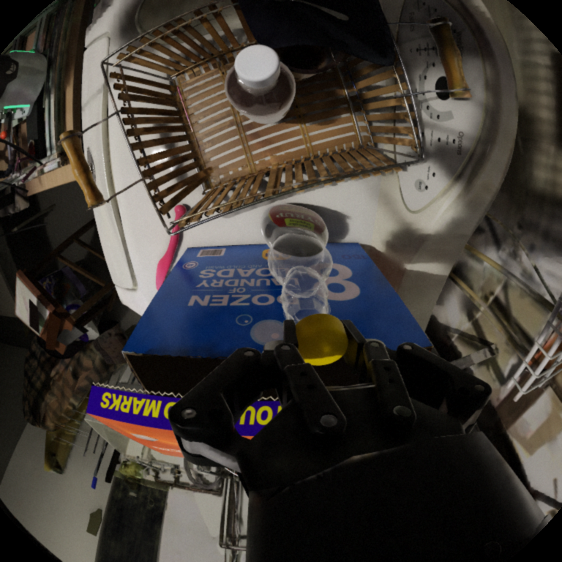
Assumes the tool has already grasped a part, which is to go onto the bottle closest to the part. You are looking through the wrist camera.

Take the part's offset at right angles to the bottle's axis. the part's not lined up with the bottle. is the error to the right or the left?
to the right
